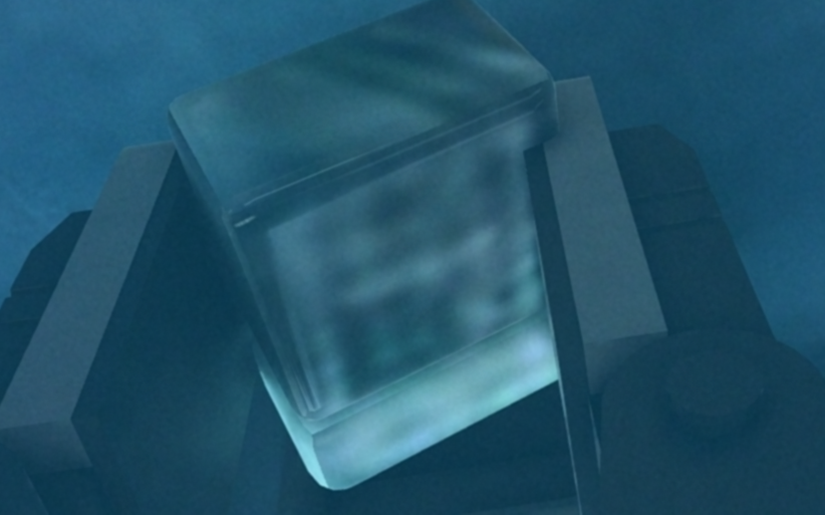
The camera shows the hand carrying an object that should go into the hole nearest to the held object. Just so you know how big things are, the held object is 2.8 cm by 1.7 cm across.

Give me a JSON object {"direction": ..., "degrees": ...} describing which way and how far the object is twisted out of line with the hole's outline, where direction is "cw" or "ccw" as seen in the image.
{"direction": "ccw", "degrees": 23.2}

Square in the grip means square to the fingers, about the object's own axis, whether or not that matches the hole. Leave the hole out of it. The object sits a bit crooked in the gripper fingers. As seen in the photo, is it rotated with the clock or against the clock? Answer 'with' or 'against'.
against

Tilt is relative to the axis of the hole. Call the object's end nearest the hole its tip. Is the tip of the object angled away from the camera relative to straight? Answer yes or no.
yes

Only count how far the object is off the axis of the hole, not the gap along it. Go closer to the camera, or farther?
Farther.

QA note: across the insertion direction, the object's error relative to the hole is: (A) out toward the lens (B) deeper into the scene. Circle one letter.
A
